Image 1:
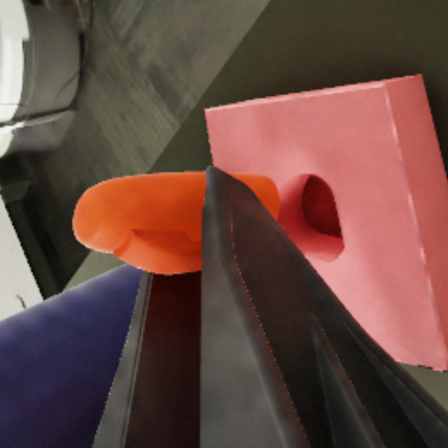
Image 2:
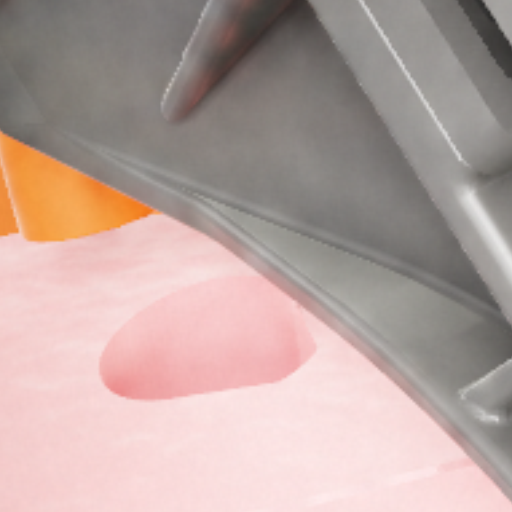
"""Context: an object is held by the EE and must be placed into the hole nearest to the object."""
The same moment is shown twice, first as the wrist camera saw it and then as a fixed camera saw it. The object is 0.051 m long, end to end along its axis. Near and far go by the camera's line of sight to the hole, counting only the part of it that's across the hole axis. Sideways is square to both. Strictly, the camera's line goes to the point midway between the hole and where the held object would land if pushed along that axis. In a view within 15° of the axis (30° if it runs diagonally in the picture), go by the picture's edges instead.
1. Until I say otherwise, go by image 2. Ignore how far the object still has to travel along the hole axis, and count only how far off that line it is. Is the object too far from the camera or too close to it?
Too far from the camera, by 4 mm.

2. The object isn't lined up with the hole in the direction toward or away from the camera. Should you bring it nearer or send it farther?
Nearer

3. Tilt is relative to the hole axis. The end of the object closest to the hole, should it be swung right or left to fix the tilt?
It should be swung left.

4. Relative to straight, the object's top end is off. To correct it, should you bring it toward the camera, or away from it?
toward

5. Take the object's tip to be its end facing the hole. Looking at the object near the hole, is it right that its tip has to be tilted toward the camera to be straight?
No

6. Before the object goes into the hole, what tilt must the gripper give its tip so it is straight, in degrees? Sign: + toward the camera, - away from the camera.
-15°

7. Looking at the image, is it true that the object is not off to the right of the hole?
Yes
